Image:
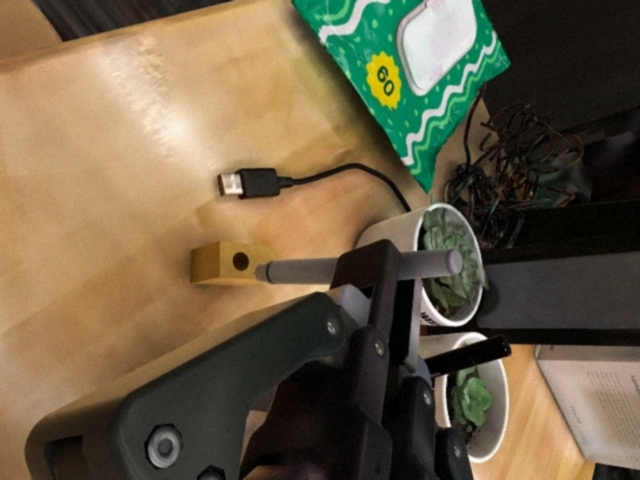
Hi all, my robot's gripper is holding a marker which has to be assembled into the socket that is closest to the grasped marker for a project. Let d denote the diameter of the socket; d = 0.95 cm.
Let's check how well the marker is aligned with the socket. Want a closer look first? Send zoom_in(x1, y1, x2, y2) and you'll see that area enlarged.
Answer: zoom_in(200, 200, 310, 310)
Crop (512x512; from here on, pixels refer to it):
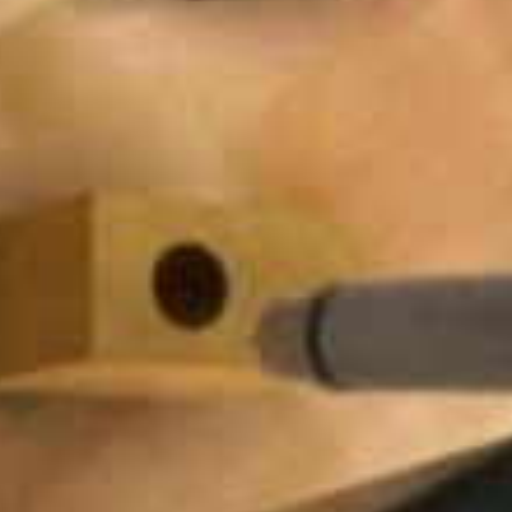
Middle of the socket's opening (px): (190, 286)
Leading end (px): (245, 342)
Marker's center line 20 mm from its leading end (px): (374, 335)
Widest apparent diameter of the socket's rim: 90 px
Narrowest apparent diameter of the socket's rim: 74 px
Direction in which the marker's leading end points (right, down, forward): [-0.69, 0.08, 0.71]
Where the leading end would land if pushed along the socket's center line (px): (169, 357)
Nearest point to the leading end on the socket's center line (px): (266, 267)
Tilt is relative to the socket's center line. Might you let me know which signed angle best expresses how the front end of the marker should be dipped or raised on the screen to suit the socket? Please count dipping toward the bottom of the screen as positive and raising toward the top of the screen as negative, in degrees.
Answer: +5°
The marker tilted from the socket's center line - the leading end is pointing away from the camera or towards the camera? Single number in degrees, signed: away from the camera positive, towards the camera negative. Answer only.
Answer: -1
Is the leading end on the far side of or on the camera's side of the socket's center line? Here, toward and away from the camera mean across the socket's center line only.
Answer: Camera's side
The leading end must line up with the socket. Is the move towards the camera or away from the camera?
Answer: Away
